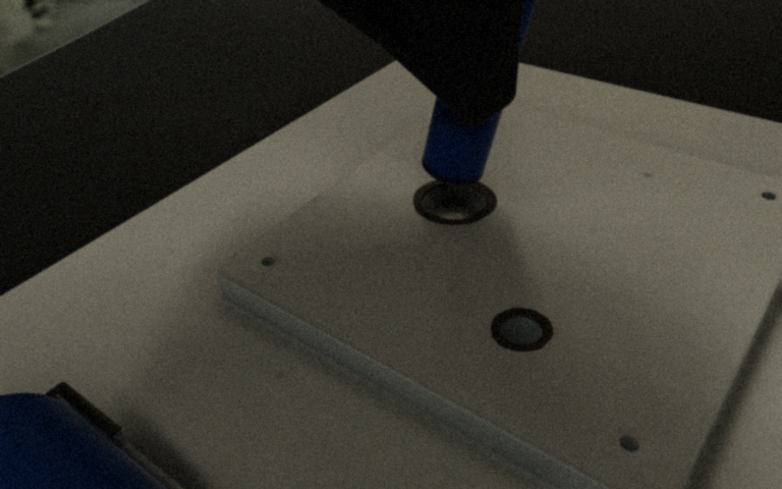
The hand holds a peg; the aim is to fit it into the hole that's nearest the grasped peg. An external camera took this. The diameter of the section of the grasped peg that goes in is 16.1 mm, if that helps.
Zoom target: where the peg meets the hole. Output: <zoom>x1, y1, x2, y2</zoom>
<zoom>370, 120, 510, 260</zoom>
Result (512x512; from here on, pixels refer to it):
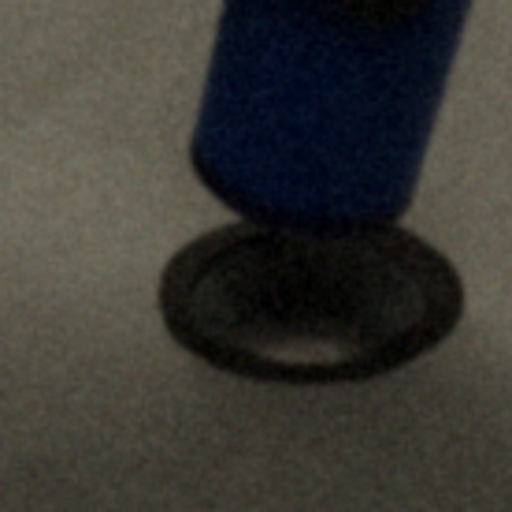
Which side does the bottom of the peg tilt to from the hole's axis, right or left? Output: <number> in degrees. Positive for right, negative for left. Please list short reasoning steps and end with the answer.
Bottom at x=300, y=175
10 mm back along its center line: x=333, y=53
If it were straight, that would be at x=299, y=49
The difference has a component of 33.4 px right
At about 14.84 px/mm, that's 33.4 / 14.84 = 2.3 mm
Its rear end leans asin(2.3 / 10) = 13° that way, so its bottom points left
Answer: -13
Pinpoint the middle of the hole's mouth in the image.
x=306, y=293
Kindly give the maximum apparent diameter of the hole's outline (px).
235
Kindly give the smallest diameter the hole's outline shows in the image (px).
136
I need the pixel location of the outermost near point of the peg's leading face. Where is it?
x=299, y=242
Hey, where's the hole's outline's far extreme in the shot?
x=306, y=227
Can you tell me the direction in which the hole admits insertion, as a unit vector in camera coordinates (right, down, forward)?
[0.06, 0.78, 0.62]
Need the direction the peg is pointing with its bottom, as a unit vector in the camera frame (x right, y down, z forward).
[-0.17, 0.75, 0.64]
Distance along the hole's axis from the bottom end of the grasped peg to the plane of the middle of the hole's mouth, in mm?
9.9 mm
